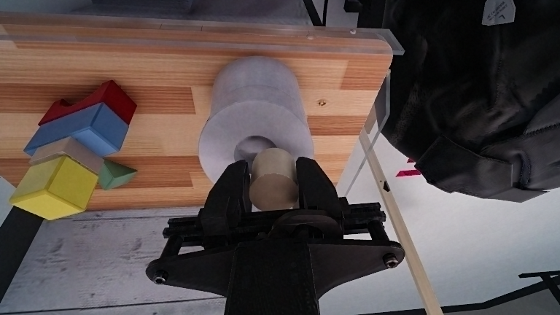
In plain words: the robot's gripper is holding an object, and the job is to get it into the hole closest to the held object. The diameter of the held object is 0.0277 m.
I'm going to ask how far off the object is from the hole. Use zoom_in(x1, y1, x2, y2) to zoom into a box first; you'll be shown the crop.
zoom_in(220, 120, 360, 260)
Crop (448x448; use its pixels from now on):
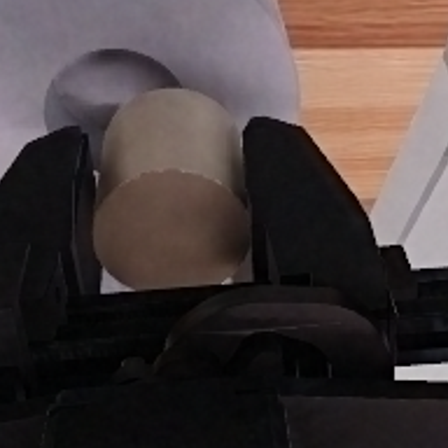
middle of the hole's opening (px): (116, 114)
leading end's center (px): (172, 147)
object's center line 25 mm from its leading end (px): (171, 221)
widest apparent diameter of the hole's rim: 145 px
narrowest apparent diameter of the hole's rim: 125 px
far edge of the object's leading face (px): (168, 204)
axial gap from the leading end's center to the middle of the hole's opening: 8.2 mm
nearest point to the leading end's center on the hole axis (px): (114, 134)
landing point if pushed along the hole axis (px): (172, 127)
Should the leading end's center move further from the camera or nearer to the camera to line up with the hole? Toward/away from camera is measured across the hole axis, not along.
nearer
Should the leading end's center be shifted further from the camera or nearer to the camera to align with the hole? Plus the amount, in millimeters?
nearer, 2.5 mm
